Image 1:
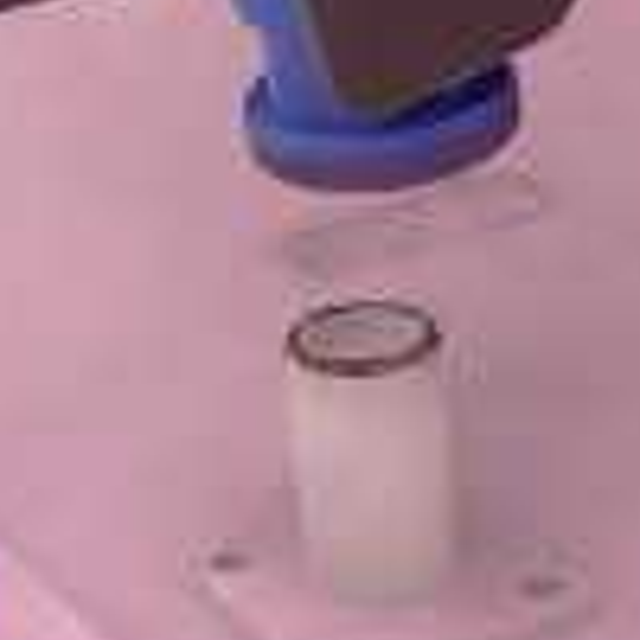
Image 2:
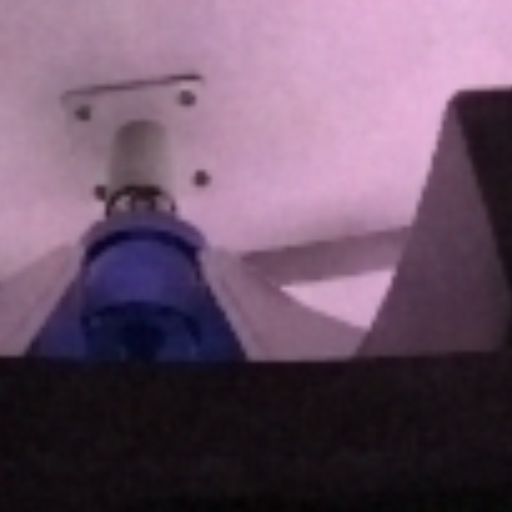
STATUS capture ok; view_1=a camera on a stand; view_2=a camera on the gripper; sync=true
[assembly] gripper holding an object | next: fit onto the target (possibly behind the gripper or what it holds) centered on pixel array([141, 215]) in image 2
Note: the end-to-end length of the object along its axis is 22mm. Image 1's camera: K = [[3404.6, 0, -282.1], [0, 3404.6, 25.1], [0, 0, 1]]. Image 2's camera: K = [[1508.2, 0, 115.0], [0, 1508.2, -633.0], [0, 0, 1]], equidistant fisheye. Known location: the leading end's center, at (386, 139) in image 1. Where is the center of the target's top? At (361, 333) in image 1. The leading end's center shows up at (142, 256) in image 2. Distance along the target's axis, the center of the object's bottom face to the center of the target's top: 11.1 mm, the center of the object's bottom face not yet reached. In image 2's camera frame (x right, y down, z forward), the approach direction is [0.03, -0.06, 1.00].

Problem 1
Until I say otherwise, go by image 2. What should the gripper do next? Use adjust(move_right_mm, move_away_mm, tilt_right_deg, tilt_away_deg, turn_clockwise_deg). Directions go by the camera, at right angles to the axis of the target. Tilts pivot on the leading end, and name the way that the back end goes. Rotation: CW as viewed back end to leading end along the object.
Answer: adjust(-0.2, 2.3, 0, -4, 0)
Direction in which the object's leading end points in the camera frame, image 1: [0.22, 0.91, 0.34]
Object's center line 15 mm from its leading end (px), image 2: (139, 350)
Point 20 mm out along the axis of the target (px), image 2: (139, 322)
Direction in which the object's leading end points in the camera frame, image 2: [0.04, -0.13, 0.99]
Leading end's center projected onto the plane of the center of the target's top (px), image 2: (144, 199)
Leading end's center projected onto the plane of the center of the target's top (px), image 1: (402, 325)
